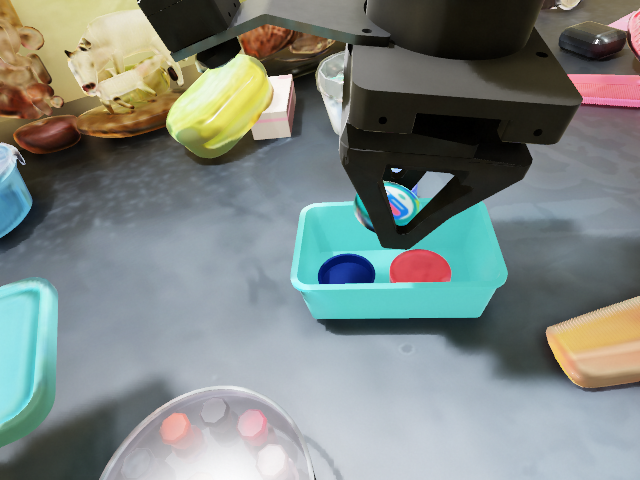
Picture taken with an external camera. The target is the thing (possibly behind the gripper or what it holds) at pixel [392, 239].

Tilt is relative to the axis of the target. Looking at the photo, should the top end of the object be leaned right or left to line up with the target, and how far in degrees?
Left, 16°
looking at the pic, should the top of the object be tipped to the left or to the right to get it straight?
left
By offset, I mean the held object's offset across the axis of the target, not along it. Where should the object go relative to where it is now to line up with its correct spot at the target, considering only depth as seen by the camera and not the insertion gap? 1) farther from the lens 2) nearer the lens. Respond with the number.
2
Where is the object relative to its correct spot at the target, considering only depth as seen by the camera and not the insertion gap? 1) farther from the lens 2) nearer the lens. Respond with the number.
1
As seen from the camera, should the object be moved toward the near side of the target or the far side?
near
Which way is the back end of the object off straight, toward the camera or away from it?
Toward the camera, by 3°.
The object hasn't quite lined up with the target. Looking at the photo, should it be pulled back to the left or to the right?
It should be pulled back to the right.
